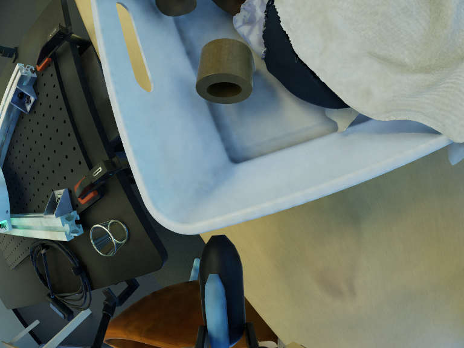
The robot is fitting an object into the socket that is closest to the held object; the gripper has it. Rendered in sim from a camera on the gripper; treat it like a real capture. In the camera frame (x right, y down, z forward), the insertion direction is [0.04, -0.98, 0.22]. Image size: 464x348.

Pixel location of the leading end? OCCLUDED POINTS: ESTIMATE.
(218, 234)
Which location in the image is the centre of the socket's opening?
(223, 90)
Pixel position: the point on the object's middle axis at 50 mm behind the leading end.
(222, 298)
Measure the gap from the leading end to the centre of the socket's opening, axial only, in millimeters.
125.0 mm
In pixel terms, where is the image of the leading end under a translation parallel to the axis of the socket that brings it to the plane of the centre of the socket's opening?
(226, 88)
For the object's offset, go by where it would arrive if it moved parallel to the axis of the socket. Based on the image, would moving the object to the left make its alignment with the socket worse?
No
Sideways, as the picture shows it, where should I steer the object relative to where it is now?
Further left
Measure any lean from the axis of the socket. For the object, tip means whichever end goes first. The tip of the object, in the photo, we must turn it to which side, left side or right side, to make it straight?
right
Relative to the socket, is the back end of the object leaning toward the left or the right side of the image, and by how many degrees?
Toward the right side, 6 degrees
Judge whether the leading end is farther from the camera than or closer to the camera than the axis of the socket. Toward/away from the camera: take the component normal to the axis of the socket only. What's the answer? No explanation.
Closer
